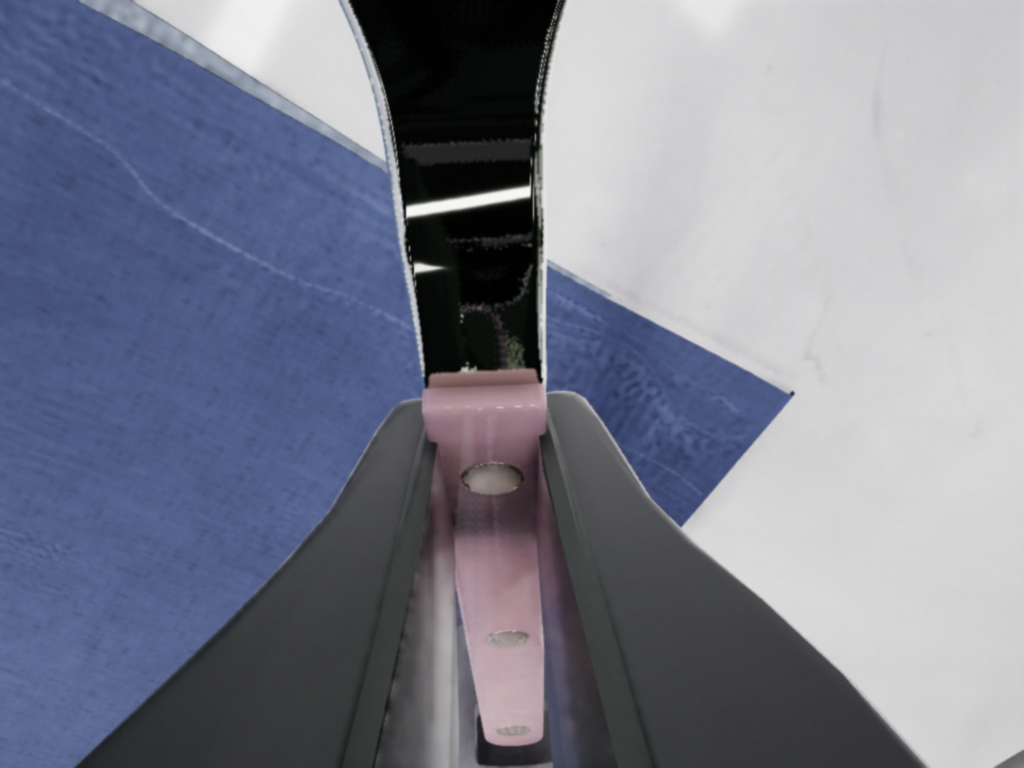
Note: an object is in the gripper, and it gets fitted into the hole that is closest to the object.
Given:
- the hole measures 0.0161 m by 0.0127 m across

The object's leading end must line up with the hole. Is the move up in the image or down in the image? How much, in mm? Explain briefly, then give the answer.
Leading end at x=514, y=727, hole at x=515, y=731
Gap along the axis ≈ 1.0 mm
Pushed straight in, it lands at x=514, y=728
Its miss has a component of 3.8 px up in the image
Scale that way ≈ 5.3 px/mm
Offset = 3.8 / 5.3 = 0.7 mm
Answer: down, 0.7 mm
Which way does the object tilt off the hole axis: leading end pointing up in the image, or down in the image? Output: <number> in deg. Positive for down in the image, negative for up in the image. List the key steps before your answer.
Leading end at x=514, y=727
50 mm back along its center line: x=505, y=634
If it were straight, that would be at x=512, y=674
The difference has a component of 40.6 px up in the image
At about 6.67 px/mm, that's 40.6 / 6.67 = 6.1 mm
Its tail end leans asin(6.1 / 50) = 7° that way, so its leading end points down in the image
Answer: 7
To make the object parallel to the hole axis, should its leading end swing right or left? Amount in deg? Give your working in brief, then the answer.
Leading end at x=514, y=727
50 mm back along its center line: x=505, y=634
If it were straight, that would be at x=512, y=674
The difference has a component of 7.3 px left
At about 6.55 px/mm, that's 7.3 / 6.55 = 1.1 mm
Its tail end leans asin(1.1 / 50) = 1° that way, so its leading end points right
Answer: left, 1°
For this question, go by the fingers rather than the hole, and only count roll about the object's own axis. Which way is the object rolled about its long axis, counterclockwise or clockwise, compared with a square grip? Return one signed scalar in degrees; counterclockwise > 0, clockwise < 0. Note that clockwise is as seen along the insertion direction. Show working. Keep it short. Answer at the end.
Across its leading end, its midline runs from x=493, y=727 to x=534, y=726
Square in the fingers, that would run from x=493, y=728 to x=534, y=726
So it's rolled about 2° clockwise
Answer: -2
